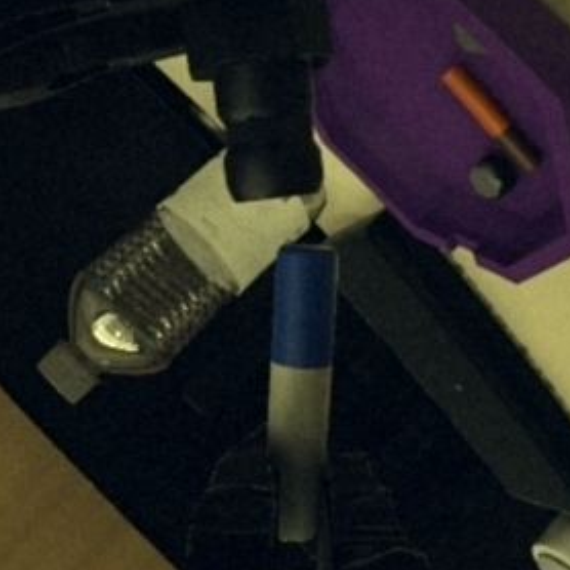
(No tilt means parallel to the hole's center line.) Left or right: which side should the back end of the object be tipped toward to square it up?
Right
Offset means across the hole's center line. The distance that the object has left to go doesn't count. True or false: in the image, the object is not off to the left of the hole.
True
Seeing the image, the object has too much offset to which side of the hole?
The right
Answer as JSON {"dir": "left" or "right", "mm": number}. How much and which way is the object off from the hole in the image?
{"dir": "right", "mm": 3}
